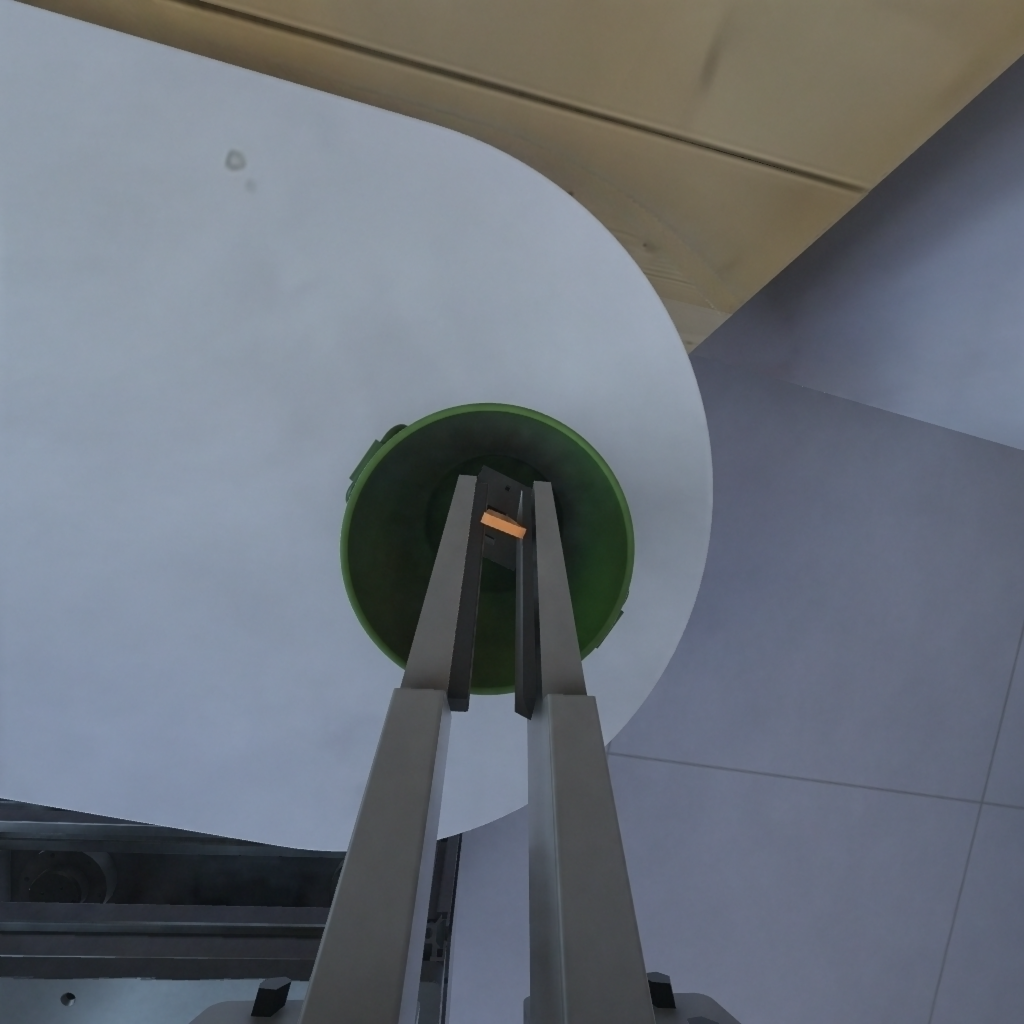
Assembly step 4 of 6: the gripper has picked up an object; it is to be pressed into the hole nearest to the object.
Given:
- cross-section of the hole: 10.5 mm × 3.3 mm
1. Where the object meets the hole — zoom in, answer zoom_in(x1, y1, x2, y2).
zoom_in(450, 480, 550, 580)
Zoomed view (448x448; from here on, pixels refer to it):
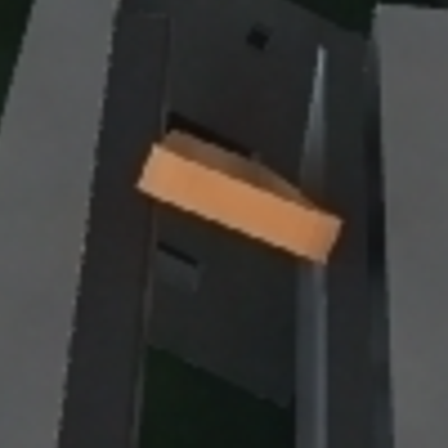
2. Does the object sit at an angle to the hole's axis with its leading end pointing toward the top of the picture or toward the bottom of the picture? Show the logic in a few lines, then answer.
Leading end at [214, 157]
50 mm back along its center line: [228, 181]
If it were straight, that would be at [212, 204]
The difference has a component of 22.6 px toward the top of the picture
At about 16.41 px/mm, that's 22.6 / 16.41 = 1.4 mm
Its tail end leans asin(1.4 / 50) = 2° that way, so its leading end points toward the bottom of the picture
Answer: down
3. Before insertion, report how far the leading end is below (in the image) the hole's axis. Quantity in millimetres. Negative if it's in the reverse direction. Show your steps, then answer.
Leading end at [214, 157], hole at [206, 147]
Gap along the axis ≈ 2.1 mm
Pushed straight in, it lands at [214, 155]
Its miss has a component of 8.6 px toward the bottom of the picture
Scale that way ≈ 10.26 px/mm
Offset = 8.6 / 10.26 = 0.8 mm
Answer: 0.8
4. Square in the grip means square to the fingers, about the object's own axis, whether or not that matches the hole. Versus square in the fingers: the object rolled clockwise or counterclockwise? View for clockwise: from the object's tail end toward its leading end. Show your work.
Across its leading end, its midline runs from [210, 166] to [218, 147]
Square in the fingers, that would run from [214, 167] to [215, 146]
So it's rolled about 18° clockwise
Answer: clockwise
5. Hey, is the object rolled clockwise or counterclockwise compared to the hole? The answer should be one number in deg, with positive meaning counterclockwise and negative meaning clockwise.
4
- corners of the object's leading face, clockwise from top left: [175, 129], [262, 165], [254, 184], [167, 149]
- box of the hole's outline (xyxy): [150, 108, 262, 186]
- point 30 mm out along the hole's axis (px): [202, 167]
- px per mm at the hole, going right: 10.3
